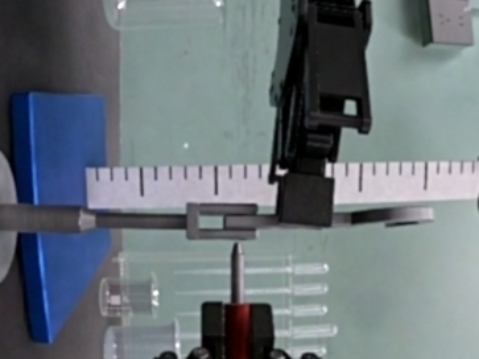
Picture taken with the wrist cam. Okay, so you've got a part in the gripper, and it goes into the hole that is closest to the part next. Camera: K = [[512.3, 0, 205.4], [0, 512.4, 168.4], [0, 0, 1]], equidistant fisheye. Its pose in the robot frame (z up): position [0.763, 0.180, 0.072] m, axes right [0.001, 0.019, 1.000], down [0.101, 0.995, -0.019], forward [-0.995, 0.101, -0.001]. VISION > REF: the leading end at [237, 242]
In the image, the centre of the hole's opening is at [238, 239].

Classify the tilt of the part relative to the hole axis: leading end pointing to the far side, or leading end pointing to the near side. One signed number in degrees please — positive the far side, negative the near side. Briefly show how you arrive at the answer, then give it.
If it were straight, the part would be seen about 87° from end-on
It's seen about 87° from end-on
Its tail end leans 87 - 87 = 0°
Final answer: 0
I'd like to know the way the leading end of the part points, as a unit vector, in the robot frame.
[-0.29, -0.96, 0.03]
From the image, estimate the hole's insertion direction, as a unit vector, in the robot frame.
[-0.29, -0.96, 0.03]
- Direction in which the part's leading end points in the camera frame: [0.01, -0.98, 0.19]
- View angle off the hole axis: 87°
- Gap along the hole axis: 1.5 mm
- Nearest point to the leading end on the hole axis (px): [238, 243]
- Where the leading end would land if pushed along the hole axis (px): [237, 238]
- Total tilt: 0°
